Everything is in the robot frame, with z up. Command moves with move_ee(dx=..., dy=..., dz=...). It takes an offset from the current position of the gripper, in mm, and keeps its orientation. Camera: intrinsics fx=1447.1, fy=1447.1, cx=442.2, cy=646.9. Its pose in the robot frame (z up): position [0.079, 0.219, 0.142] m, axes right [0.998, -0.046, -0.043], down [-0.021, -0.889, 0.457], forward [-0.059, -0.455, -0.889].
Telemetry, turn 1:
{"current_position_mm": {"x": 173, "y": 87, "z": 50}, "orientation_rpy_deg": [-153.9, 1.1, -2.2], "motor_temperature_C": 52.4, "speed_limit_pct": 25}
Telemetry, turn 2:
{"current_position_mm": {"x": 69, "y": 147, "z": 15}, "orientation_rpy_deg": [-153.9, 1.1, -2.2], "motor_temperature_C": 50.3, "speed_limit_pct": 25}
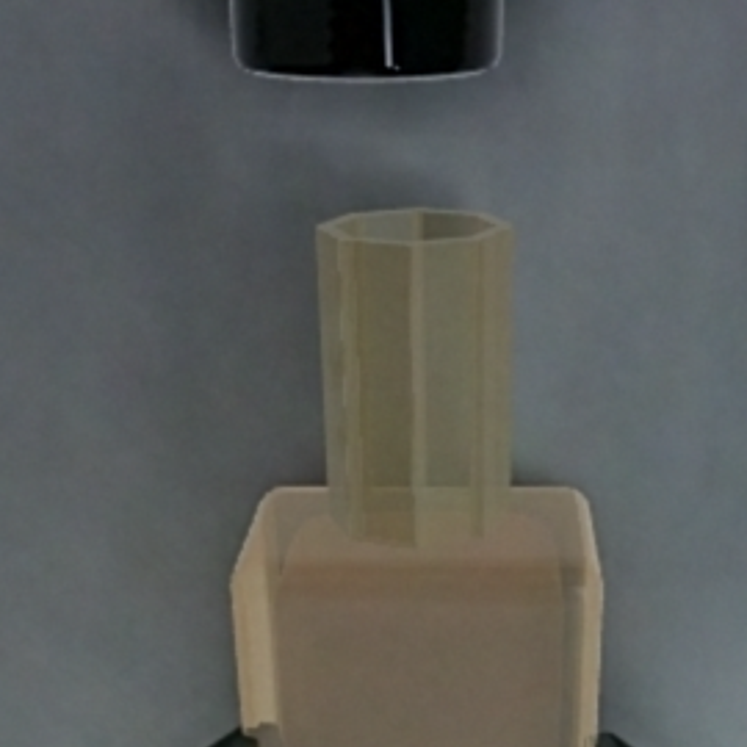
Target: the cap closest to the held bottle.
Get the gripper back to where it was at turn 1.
move_ee(dx=104, dy=-60, dz=35)
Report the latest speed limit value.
25%
